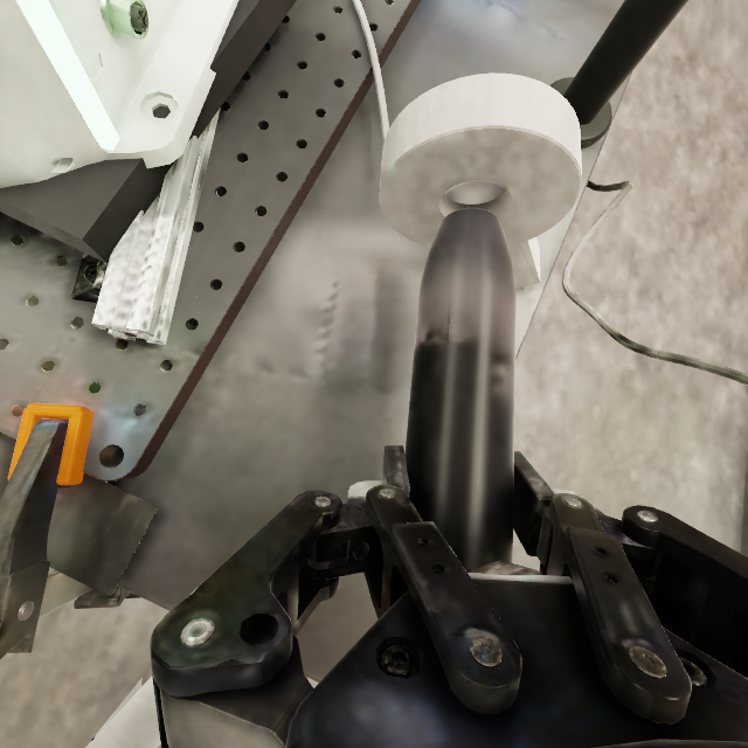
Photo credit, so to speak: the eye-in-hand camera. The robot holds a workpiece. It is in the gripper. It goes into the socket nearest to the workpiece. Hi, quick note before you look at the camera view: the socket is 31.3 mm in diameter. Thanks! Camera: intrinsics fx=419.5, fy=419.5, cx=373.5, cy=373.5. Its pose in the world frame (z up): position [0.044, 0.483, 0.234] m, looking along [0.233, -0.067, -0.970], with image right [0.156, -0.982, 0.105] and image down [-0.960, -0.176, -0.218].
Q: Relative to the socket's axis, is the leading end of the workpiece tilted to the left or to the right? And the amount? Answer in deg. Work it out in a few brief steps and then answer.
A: Leading end at [469, 223]
50 mm back along its center line: [464, 332]
If it were straight, that would be at [466, 334]
The difference has a component of 2.7 px to the left
At about 2.55 px/mm, that's 2.7 / 2.55 = 1.1 mm
Its rear end leans asin(1.1 / 50) = 1° that way, so its leading end points to the right
=> 1 degree right
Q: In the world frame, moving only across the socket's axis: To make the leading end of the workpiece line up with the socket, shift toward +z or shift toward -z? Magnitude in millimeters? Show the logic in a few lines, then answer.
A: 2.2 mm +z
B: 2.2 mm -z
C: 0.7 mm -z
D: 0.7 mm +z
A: Move to the right ≈ 1.9 mm, along [0.08, -0.95, 0.31]
Move further from the camera ≈ 2.9 mm, along [0.03, -0.31, -0.95]
z: 1.9 × 0.31 + 2.9 × -0.95 = -2.2 mm
=> B
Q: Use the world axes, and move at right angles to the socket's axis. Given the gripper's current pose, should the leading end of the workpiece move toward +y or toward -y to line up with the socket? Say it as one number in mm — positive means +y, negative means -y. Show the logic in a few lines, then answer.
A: Move to the right ≈ 1.9 mm, along [0.08, -0.95, 0.31]
Move further from the camera ≈ 2.9 mm, along [0.03, -0.31, -0.95]
y: 1.9 × -0.95 + 2.9 × -0.31 = -2.7 mm
=> -2.7
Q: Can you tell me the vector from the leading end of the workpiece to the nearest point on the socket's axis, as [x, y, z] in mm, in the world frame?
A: [0.2, -2.7, -2.1]
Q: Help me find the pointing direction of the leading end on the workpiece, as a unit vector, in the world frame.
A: [1.00, 0.05, -0.03]
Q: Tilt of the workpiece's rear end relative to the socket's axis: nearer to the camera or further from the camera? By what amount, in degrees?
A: 2 degrees nearer
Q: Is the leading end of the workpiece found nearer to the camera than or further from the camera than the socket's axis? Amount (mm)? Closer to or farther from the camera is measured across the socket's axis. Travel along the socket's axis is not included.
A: 2.9 mm nearer
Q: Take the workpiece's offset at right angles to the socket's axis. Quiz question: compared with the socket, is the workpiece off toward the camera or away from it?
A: Toward it
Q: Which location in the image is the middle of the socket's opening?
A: [474, 204]
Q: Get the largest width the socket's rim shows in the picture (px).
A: 73
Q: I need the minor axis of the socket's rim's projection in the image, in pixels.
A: 44
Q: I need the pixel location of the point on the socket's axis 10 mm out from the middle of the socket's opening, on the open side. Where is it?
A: [474, 224]
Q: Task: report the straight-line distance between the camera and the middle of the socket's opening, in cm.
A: 20.5 cm
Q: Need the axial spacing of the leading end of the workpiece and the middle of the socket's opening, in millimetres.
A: 11.5
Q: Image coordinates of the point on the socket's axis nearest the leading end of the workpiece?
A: [474, 227]
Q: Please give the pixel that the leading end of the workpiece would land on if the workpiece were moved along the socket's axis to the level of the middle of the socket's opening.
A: [470, 200]
